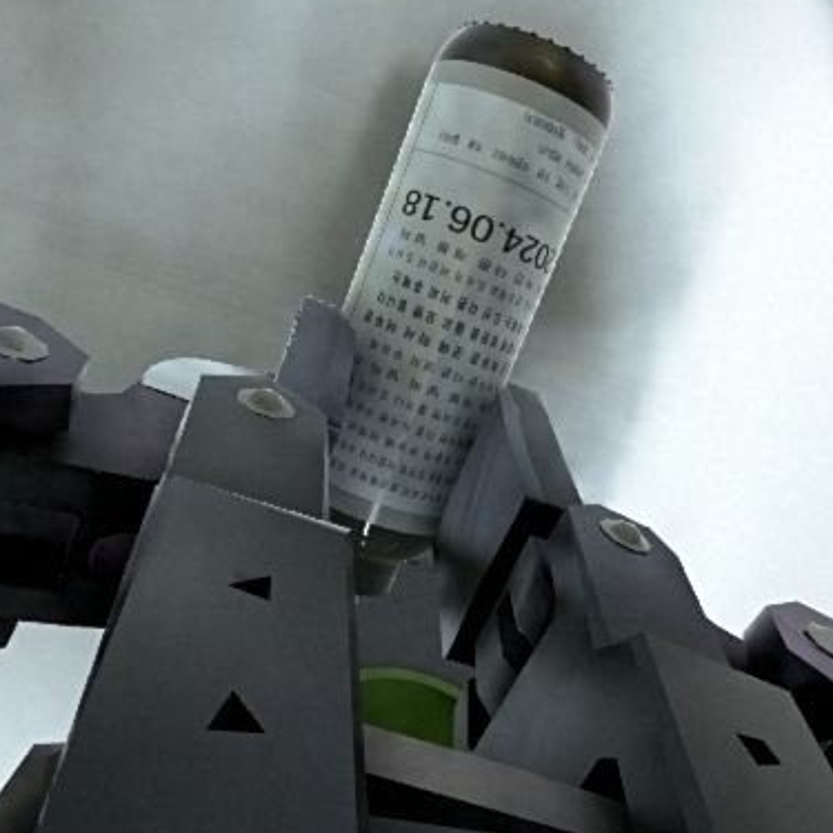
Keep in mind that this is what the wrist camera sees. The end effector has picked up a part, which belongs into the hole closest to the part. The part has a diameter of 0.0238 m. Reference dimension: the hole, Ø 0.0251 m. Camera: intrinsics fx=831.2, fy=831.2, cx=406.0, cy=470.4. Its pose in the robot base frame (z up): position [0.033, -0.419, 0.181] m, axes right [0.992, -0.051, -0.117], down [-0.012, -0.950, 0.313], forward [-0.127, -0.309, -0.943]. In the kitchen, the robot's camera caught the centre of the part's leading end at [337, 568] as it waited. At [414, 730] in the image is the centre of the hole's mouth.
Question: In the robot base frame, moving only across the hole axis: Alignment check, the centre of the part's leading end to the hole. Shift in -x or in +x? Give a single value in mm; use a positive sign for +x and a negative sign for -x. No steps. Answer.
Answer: 16
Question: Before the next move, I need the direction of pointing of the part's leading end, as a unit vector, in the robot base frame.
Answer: [-0.40, -0.91, 0.14]
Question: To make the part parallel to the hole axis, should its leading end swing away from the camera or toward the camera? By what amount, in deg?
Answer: away, 8 degrees
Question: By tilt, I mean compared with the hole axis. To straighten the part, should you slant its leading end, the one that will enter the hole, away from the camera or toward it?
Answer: away
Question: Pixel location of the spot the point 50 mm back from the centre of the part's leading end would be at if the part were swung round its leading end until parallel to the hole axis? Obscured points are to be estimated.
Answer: [431, 212]
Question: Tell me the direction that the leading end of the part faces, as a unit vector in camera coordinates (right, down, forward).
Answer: [-0.36, 0.91, 0.20]
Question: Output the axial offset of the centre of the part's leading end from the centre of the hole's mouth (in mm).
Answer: 21 mm
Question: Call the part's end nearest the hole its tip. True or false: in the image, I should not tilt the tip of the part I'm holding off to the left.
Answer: True
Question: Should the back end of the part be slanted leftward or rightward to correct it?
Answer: It should be slanted leftward.
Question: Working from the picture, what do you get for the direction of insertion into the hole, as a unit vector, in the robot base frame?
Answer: [-0.31, -0.95, 0.00]
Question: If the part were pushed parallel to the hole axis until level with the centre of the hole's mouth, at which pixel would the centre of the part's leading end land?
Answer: [305, 690]
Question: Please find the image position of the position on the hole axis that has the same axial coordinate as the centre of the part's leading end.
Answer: [454, 608]
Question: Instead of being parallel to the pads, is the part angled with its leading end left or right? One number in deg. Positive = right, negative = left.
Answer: 1
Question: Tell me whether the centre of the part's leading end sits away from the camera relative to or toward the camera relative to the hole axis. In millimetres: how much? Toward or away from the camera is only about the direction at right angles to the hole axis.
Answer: away, 2 mm
